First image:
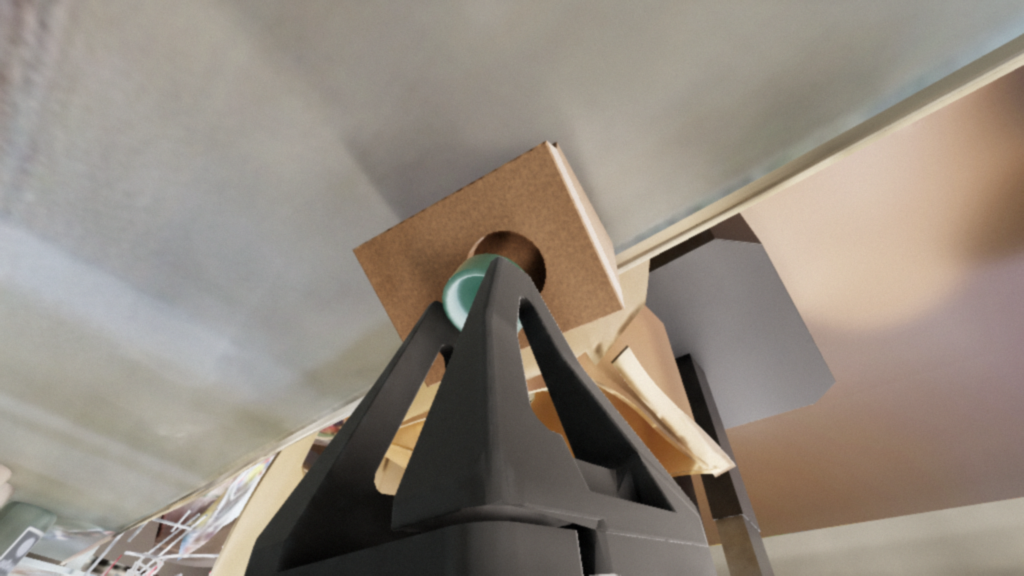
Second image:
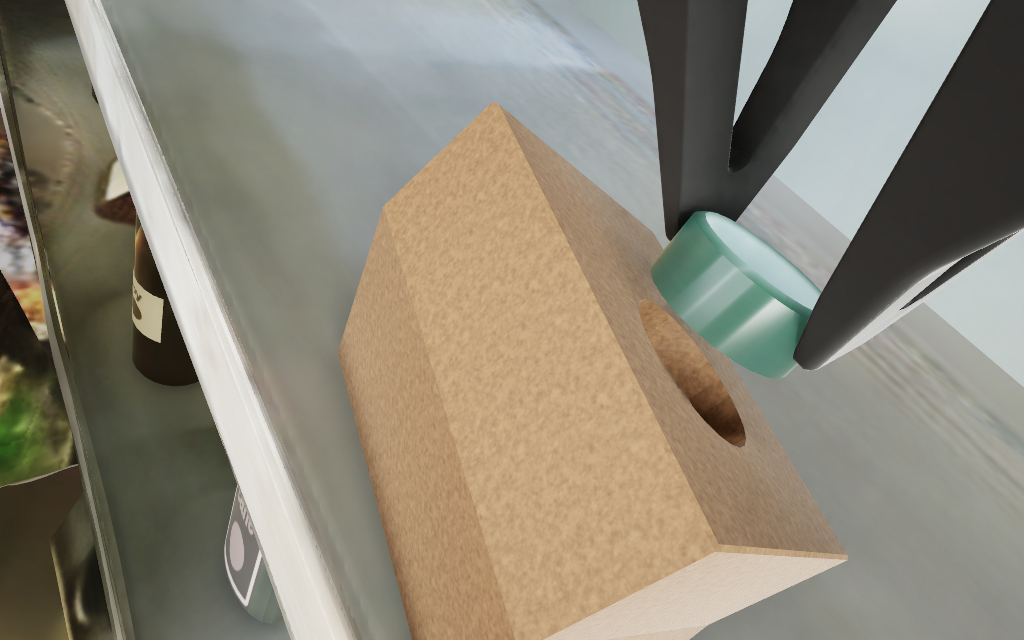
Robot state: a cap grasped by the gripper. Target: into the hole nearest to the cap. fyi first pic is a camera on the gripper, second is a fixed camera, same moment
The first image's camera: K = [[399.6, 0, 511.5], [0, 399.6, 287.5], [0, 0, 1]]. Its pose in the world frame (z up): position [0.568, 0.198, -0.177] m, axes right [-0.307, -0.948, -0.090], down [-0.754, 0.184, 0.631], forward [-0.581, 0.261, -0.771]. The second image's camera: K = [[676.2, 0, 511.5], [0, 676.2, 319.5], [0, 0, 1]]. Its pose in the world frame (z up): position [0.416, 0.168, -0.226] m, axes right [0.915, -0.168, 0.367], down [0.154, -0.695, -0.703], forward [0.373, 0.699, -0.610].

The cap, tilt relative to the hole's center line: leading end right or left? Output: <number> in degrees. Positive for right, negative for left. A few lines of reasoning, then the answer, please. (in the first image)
Leading end at [492, 290]
10 mm back along its center line: [484, 305]
If it were straight, that would be at [484, 298]
The difference has a component of 1.0 px left
At about 3.01 px/mm, that's 1.0 / 3.01 = 0.3 mm
Its tail end leans asin(0.3 / 10) = 2° that way, so its leading end points right
So: 2
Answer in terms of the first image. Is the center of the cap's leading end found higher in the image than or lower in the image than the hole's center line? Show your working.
Leading end at [492, 290], hole at [504, 272]
Gap along the axis ≈ 8.9 mm
Pushed straight in, it lands at [499, 284]
Its miss has a component of 12.7 px down in the image
Scale that way ≈ 2.7 px/mm
Offset = 12.7 / 2.7 = 4.7 mm
So: lower
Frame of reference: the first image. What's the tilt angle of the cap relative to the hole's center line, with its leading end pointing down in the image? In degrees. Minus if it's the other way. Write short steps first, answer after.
Leading end at [492, 290]
10 mm back along its center line: [484, 305]
If it were straight, that would be at [484, 298]
The difference has a component of 7.9 px down in the image
At about 3.01 px/mm, that's 7.9 / 3.01 = 2.6 mm
Its tail end leans asin(2.6 / 10) = 15° that way, so its leading end points up in the image
So: -15
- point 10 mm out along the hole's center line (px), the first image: [498, 278]
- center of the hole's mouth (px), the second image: [692, 369]
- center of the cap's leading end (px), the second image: [718, 316]
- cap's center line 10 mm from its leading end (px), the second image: [760, 271]
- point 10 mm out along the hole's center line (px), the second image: [743, 337]
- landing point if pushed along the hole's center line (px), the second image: [674, 346]
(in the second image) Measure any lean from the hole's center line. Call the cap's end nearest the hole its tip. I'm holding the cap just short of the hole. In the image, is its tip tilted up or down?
Down
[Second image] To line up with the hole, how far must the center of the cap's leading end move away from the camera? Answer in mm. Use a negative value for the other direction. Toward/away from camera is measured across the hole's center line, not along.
1.2
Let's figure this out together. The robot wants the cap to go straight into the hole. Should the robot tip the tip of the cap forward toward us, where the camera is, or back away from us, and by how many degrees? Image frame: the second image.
Forward toward us, 8 degrees.
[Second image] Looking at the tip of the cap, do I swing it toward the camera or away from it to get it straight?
Toward
